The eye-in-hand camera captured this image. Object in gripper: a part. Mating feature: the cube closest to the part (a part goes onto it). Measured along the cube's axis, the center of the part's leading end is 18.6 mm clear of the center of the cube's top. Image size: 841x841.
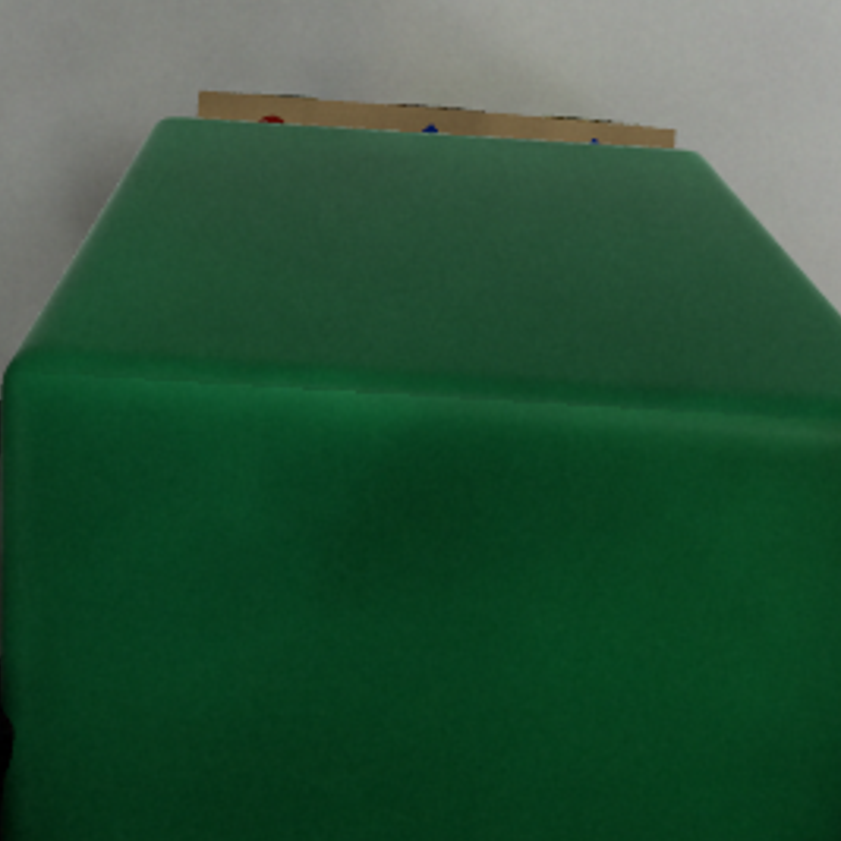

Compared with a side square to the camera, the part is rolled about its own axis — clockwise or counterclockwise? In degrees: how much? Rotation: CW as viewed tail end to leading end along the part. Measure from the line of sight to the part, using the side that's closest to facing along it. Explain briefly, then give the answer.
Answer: Across its leading end, its midline runs from (147, 365) to (671, 396)
Square to the camera, that would run from (148, 398) to (673, 363)
So it's rolled about 8° clockwise
So: Clockwise, 8°
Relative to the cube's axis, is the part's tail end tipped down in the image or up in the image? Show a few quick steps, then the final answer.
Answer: Leading end at (410, 381)
30 mm back along its center line: (424, 579)
If it were straight, that would be at (394, 457)
The difference has a component of 127.8 px down in the image
At about 14.44 px/mm, that's 127.8 / 14.44 = 8.9 mm
Its tail end leans asin(8.9 / 30) = 17° that way, so its leading end points up in the image
So: Down
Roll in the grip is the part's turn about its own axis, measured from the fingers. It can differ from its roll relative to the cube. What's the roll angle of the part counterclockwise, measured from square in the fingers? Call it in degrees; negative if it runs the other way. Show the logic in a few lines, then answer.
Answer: Across its leading end, its midline runs from (147, 365) to (671, 396)
Square in the fingers, that would run from (147, 363) to (671, 398)
So it's rolled about 0°
So: 0
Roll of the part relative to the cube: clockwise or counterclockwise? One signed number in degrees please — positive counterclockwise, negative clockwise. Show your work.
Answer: Across its leading end, its midline runs from (147, 365) to (671, 396)
Matched to the cube, that would run from (147, 365) to (671, 396)
So it's rolled about 0°
So: 0
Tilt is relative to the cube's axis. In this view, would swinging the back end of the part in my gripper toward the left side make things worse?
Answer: No
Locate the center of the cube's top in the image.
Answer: (417, 349)
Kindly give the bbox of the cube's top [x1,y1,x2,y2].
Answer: [153, 87, 683, 626]
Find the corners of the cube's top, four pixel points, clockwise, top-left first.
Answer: (195, 87), (683, 123), (652, 626), (153, 575)
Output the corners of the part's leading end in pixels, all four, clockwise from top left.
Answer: (154, 110), (705, 146), (641, 624), (140, 596)
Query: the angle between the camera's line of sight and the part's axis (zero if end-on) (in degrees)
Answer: 27°
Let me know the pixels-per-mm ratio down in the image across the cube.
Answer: 9.3
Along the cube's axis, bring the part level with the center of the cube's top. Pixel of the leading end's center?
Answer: (417, 350)
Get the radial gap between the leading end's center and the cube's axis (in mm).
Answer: 0.1 mm
